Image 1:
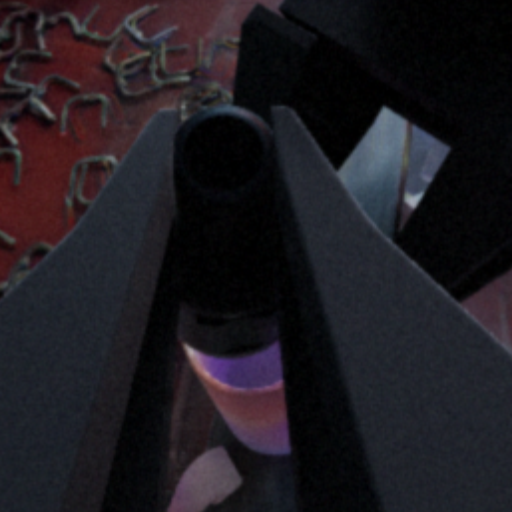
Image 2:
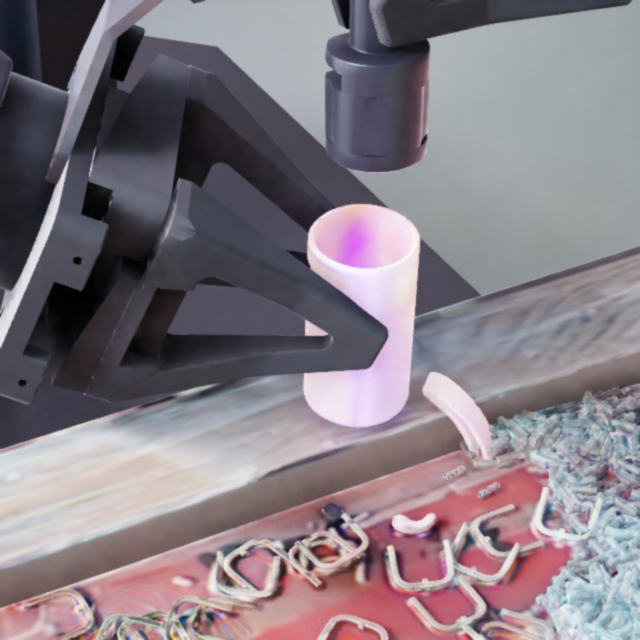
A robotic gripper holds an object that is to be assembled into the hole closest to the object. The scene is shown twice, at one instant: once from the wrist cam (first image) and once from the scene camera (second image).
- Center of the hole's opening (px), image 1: (250, 316)
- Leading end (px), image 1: (230, 278)
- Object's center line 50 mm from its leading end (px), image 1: (223, 161)
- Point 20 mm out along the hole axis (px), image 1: (238, 282)
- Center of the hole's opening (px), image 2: (364, 236)
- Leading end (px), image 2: (376, 150)
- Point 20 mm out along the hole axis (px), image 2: (367, 178)
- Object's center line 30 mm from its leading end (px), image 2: (377, 48)
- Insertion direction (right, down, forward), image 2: [-0.03, 0.77, 0.64]
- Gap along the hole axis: 28.2 mm
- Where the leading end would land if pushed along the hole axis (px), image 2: (371, 234)
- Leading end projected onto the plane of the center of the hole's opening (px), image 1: (248, 328)
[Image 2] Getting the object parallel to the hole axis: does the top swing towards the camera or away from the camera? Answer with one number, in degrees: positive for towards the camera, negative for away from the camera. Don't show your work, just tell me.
+7.6
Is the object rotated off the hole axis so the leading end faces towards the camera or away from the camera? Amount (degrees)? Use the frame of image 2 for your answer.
Towards, 7.6°
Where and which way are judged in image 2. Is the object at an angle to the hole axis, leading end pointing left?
No
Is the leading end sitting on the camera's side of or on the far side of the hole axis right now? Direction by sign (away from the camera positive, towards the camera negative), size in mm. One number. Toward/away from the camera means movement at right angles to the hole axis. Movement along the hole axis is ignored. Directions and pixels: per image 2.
+1.2
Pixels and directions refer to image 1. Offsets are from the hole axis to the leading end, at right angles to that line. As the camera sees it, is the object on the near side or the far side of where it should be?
the near side
